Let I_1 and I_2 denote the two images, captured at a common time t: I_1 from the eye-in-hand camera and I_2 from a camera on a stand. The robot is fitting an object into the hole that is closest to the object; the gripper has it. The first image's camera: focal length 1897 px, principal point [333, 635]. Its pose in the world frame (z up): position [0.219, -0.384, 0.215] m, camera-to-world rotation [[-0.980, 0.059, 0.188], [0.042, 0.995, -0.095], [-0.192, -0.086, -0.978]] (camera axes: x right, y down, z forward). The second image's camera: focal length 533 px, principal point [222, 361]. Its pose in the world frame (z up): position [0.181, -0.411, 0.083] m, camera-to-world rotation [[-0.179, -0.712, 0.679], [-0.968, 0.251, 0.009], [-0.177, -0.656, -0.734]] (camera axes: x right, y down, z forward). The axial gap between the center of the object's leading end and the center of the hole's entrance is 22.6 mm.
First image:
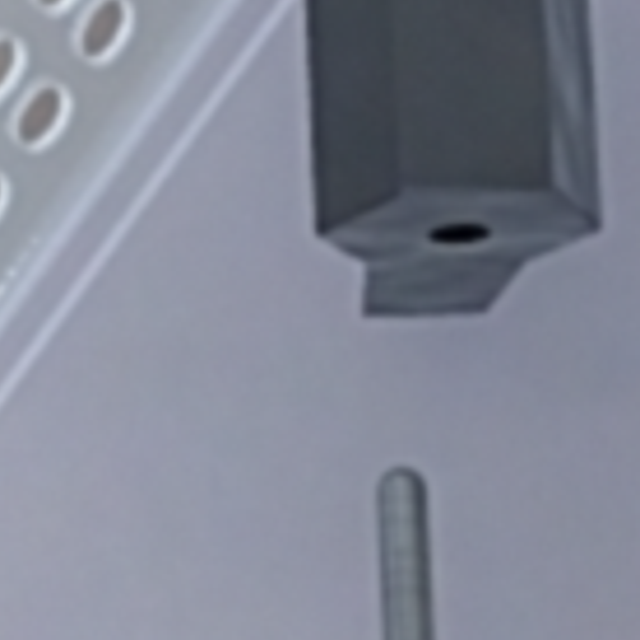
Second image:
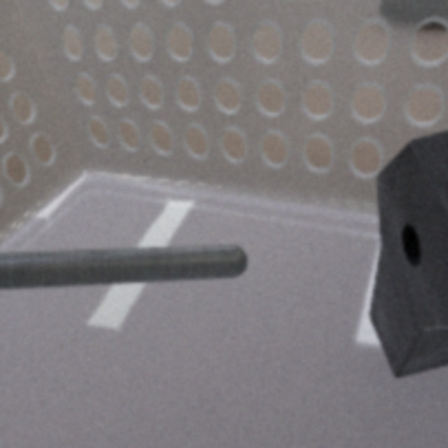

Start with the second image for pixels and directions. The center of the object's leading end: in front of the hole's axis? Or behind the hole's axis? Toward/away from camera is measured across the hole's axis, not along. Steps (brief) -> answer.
The second image: leading end at [247, 260], hole at [411, 245]
The first image: leading end at [400, 469], hole at [459, 234]
Let g be the gap along the axis, d the offset away from the second image's camera, and s the offset downward in the second image
s ≈ -3.8 mm
In the second image it looks 23.2 mm out along the axis: 0.93 g + 0.36 d + 0.01 s = 23.2
In the first image it looks -6.9 mm across the axis (right is positive): -0.7 d + 0.71 s = -6.9
Solving: g = 22.7 mm, d = 6.0 mm
Answer: behind
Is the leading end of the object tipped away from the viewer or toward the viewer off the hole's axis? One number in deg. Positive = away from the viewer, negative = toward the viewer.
13
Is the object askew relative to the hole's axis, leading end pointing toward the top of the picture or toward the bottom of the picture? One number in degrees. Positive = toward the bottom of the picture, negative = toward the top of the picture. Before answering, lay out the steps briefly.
Leading end at [247, 260]
30 mm back along its center line: [39, 269]
If it were straight, that would be at [56, 310]
The difference has a component of 41.0 px toward the top of the picture
At about 7.02 px/mm, that's 41.0 / 7.02 = 5.8 mm
Its rear end leans asin(5.8 / 30) = 11° that way, so its leading end points toward the bottom of the picture
Answer: 11
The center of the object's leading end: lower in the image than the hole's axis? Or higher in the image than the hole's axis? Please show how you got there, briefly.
Leading end at [247, 260], hole at [411, 245]
Gap along the axis ≈ 22.6 mm
Pushed straight in, it lands at [391, 223]
Its miss has a component of 26.4 px toward the top of the picture
Scale that way ≈ 6.91 px/mm
Offset = 26.4 / 6.91 = 3.8 mm
Answer: higher
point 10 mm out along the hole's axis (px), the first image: [464, 334]
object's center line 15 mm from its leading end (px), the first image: [407, 610]
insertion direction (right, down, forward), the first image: [-0.04, -0.99, 0.10]
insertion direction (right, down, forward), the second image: [0.97, -0.25, -0.01]
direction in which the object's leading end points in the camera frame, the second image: [0.97, -0.09, 0.23]
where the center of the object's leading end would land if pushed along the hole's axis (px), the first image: [390, 243]
